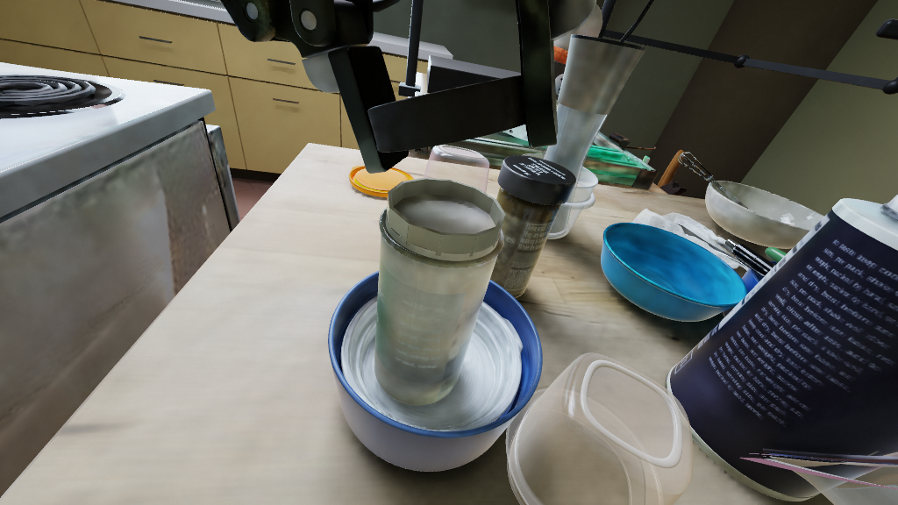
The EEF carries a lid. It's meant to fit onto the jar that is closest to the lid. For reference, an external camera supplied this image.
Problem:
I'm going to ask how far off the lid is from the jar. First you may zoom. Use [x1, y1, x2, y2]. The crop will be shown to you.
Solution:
[300, 0, 580, 280]
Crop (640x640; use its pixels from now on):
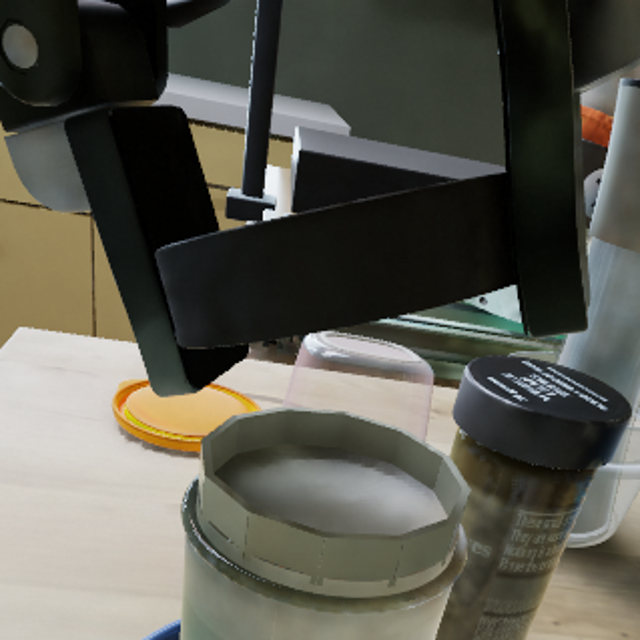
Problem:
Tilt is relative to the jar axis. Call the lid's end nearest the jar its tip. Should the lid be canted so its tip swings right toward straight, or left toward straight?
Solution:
Left
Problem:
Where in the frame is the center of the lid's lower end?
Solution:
(353, 307)
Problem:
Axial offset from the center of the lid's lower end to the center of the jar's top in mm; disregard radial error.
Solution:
25.1 mm
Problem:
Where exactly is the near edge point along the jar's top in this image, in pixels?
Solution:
(324, 536)
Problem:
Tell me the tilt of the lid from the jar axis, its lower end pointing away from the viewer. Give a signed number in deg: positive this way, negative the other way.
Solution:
-10
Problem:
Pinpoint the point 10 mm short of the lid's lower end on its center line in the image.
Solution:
(340, 230)
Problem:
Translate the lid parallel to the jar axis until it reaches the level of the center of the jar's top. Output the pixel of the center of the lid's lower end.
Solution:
(325, 464)
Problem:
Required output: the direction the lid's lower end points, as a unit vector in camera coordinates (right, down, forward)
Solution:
[0.19, 0.89, 0.41]
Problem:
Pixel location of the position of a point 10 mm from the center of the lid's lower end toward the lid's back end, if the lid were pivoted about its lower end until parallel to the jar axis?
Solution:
(367, 231)
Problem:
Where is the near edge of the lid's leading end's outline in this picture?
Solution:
(333, 330)
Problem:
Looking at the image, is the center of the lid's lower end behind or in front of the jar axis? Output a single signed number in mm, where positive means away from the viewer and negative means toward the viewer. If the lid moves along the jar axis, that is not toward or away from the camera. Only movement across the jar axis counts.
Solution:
-0.8
